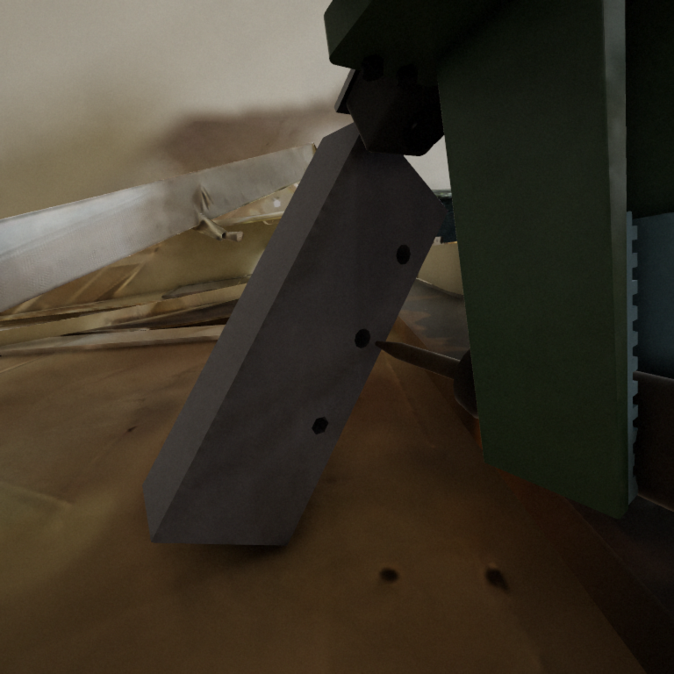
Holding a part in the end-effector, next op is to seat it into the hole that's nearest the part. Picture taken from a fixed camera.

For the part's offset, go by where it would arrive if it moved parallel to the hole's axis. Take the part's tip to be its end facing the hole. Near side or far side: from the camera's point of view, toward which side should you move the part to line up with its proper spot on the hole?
Near side

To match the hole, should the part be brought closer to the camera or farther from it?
Closer

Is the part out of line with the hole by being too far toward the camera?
No
